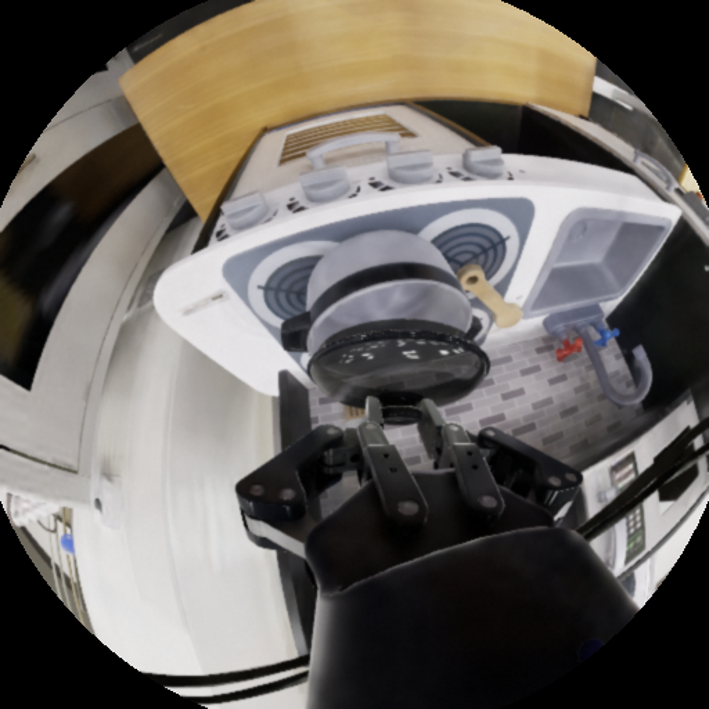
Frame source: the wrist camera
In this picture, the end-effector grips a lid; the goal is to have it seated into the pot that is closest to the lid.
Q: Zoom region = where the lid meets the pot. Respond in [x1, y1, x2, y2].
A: [260, 190, 600, 530]
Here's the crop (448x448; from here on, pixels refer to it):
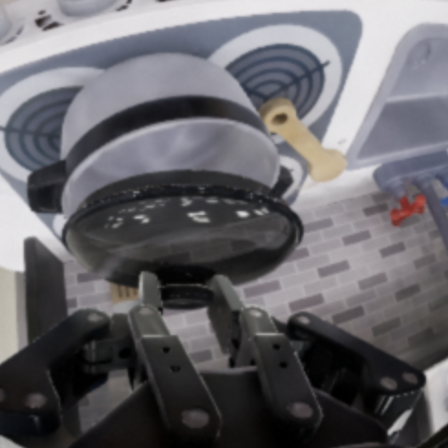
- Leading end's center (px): (182, 229)
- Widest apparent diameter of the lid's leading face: 215 px
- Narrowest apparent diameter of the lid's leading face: 94 px
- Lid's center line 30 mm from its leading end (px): (183, 286)
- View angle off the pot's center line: 61°
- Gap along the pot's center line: 21.9 mm
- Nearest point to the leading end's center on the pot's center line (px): (183, 234)
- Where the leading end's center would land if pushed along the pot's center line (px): (173, 193)
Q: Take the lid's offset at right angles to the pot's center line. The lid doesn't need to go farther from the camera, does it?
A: Yes, it does.
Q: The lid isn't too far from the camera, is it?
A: No, it isn't.
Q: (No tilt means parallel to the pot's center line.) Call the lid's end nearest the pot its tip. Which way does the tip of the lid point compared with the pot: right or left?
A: Right
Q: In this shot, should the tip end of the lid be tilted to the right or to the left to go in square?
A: It should be tilted to the left.
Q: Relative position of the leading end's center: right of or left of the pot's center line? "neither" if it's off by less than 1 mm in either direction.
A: neither
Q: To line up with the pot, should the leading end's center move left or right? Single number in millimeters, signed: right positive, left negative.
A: 0.1
